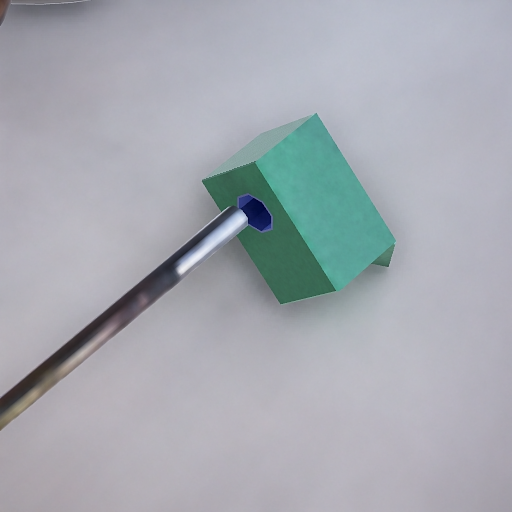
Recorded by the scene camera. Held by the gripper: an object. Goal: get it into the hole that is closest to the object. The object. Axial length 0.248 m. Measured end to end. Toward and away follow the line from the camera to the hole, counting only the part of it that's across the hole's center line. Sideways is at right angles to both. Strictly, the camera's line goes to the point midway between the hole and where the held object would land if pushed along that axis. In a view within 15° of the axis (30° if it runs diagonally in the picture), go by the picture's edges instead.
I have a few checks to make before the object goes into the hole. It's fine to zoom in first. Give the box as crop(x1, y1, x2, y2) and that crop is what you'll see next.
crop(170, 140, 300, 270)
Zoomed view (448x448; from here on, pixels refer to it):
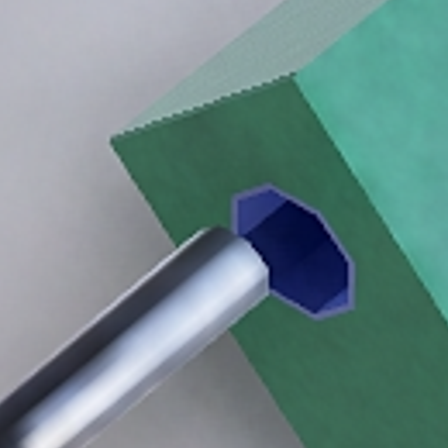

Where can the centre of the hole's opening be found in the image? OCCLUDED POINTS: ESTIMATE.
[292, 252]

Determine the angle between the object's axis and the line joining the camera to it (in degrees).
59°

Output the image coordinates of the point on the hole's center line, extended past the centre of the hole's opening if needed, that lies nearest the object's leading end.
[242, 293]

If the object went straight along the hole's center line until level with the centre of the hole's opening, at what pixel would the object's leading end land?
[289, 217]

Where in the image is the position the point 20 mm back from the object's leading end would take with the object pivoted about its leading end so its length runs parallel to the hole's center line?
[80, 387]

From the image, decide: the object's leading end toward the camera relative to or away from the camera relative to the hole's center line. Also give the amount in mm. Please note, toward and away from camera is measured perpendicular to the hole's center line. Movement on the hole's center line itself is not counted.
Toward, 3.0 mm

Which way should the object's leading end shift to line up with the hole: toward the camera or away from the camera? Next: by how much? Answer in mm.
Away, 3.0 mm
